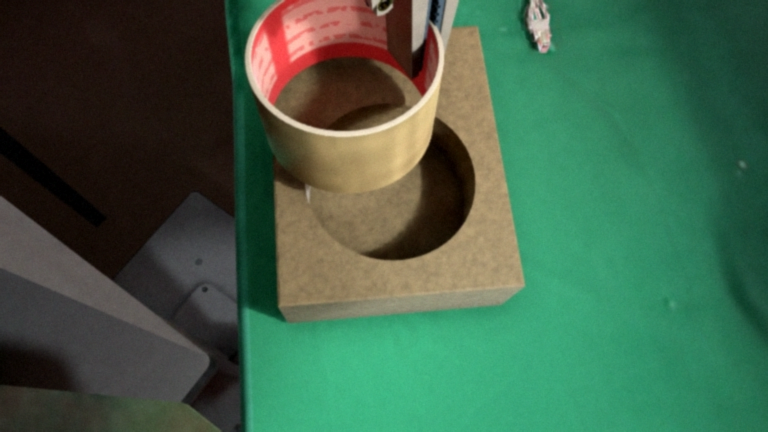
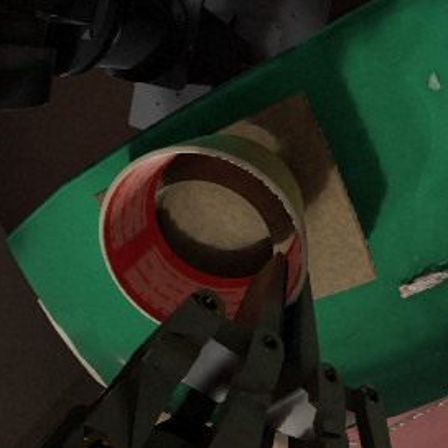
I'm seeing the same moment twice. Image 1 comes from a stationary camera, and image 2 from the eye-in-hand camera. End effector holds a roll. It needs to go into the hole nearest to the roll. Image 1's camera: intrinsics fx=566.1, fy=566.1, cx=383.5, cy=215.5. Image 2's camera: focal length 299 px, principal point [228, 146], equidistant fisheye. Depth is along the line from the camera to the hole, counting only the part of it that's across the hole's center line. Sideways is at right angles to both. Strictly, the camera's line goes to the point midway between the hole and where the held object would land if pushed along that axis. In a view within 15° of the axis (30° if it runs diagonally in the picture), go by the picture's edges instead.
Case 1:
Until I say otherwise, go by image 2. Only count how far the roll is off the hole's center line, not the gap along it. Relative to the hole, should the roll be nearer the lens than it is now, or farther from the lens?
Farther
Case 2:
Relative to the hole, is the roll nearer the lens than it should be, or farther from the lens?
Nearer
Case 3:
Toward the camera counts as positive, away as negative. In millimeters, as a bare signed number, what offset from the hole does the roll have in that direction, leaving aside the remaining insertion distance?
32.9
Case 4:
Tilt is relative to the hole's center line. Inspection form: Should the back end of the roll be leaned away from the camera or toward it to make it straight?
The back end should be leaned 5° away from the camera.
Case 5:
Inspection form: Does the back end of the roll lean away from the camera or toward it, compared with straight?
The back end leans 5° toward the camera.
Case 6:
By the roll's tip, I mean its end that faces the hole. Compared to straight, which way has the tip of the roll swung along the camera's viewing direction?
Away from the camera
